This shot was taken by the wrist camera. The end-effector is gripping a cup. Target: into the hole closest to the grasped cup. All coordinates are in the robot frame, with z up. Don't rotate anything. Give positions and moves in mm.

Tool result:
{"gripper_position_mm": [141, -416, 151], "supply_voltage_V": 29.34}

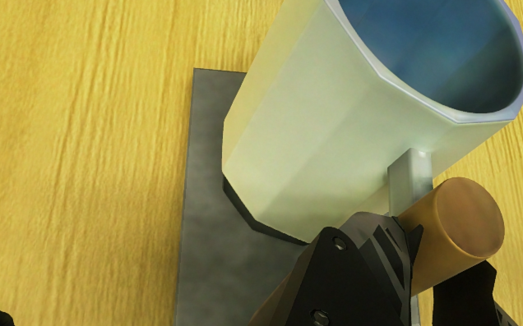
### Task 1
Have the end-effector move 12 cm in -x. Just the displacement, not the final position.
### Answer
[-120, 0, 0]

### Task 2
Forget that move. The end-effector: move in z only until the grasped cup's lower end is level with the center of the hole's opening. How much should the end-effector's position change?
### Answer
[0, 0, -37]

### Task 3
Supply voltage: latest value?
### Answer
29.34 V
